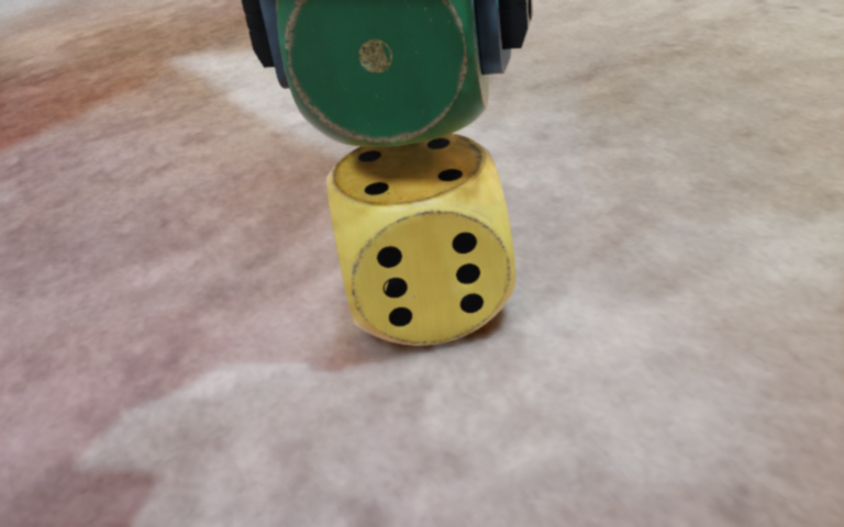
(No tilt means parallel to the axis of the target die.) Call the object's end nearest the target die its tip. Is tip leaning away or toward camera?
toward
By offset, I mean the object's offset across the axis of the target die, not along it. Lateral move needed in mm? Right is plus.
-0.7 mm
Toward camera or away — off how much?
5.6 mm away from the camera.
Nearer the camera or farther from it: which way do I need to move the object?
Nearer the camera.
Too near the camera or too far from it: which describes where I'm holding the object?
Too far from it.
